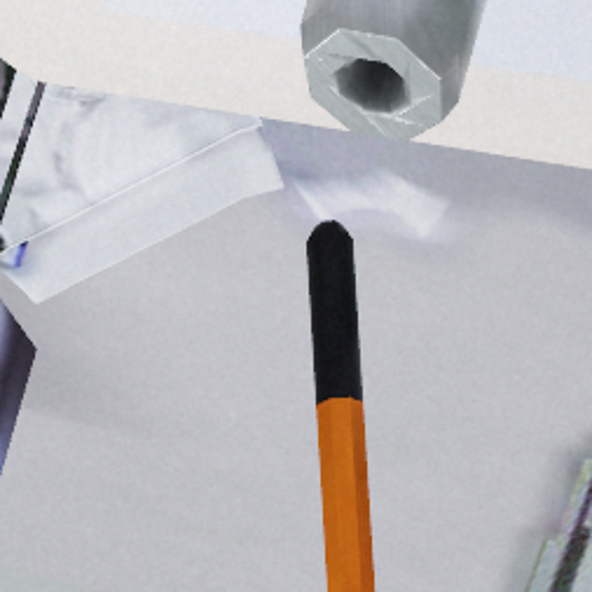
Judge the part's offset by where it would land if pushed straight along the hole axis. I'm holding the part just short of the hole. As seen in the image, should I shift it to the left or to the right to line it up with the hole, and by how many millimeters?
To the right, 1 mm
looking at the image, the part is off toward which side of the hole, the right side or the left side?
the left side
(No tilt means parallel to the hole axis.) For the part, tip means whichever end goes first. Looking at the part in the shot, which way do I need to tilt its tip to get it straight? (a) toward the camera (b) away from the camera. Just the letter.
a
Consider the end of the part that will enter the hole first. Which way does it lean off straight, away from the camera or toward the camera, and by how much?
Away from the camera, 4°
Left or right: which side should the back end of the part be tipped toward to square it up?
Left
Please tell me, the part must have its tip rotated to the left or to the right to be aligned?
To the right.
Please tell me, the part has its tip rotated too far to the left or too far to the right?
Too far to the left.
